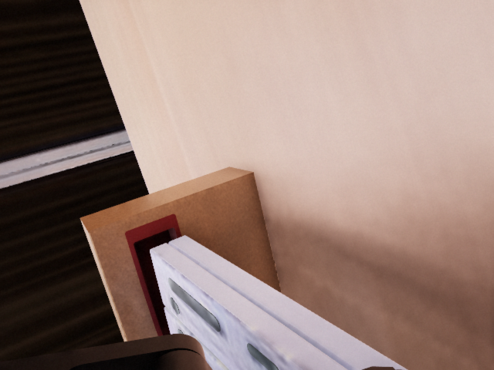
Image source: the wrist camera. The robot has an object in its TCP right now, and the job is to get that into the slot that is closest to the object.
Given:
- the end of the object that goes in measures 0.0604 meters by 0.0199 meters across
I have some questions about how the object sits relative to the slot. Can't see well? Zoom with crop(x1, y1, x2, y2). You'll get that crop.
crop(90, 130, 330, 370)
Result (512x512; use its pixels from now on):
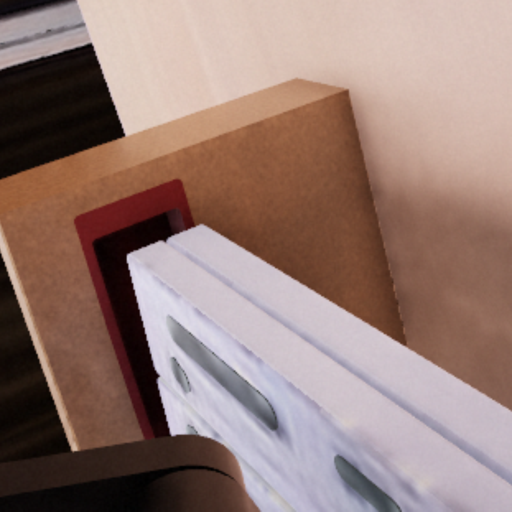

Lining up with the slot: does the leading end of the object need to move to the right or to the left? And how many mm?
Left, 2.9 mm

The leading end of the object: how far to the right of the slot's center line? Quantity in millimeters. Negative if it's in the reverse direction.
2.9

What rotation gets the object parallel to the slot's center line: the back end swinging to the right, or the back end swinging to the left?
Left

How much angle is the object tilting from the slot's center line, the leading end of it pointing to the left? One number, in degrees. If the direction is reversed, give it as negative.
6.6

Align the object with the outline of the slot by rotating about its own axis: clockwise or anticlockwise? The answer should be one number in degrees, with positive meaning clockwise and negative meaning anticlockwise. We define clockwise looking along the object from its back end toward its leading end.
-2.3

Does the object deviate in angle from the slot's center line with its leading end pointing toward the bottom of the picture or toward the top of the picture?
Up

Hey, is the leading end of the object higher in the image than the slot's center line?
No

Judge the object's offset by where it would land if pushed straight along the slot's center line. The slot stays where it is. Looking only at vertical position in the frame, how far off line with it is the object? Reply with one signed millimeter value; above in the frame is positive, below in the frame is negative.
-1.1 mm

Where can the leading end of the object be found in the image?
[190, 350]

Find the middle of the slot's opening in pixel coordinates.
[171, 341]

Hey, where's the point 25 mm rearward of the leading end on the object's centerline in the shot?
[241, 395]

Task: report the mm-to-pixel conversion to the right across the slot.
4.1

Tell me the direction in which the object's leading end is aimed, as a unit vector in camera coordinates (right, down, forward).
[-0.56, -0.17, 0.81]

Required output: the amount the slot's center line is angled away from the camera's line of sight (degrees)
27.8°

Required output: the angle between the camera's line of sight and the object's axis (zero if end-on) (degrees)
35.4°

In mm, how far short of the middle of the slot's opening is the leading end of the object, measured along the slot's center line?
5.0 mm

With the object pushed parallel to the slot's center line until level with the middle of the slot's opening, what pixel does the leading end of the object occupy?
[183, 343]

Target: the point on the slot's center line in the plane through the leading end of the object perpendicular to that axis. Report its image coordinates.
[178, 348]

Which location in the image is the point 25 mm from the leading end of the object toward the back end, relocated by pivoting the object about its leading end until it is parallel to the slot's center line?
[229, 393]

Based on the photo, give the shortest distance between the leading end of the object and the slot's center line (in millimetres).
3.1 mm
